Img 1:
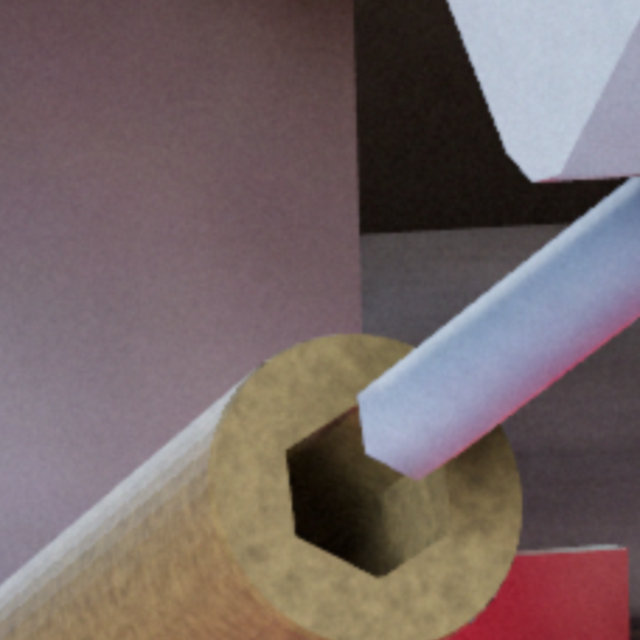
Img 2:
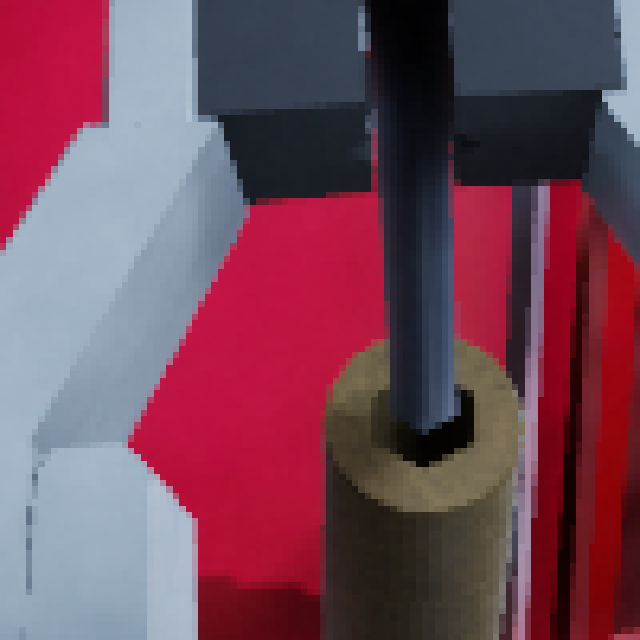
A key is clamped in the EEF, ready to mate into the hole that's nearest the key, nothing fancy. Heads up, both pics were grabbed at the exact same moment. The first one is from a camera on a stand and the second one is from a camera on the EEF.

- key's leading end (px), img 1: (409,423)
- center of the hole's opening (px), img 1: (369,491)
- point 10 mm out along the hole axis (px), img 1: (436,438)
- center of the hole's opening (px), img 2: (424,418)
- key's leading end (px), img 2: (424,398)
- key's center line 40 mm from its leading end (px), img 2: (406,95)
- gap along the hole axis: 6 mm
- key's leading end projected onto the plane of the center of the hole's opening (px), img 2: (422,438)
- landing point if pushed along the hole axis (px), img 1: (368,456)
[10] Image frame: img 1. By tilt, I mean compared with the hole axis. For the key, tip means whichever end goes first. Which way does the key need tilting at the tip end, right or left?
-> Right
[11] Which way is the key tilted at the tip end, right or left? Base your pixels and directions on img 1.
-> Left
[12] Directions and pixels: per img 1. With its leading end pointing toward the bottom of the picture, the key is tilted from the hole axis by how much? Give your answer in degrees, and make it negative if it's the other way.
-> 2
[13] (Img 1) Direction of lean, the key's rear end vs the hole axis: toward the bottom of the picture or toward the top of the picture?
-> up
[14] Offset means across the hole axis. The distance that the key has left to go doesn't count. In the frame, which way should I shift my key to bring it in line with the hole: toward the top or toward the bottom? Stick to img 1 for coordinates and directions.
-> bottom
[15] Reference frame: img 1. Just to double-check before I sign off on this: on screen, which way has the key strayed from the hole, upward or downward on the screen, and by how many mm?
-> Upward, 2 mm
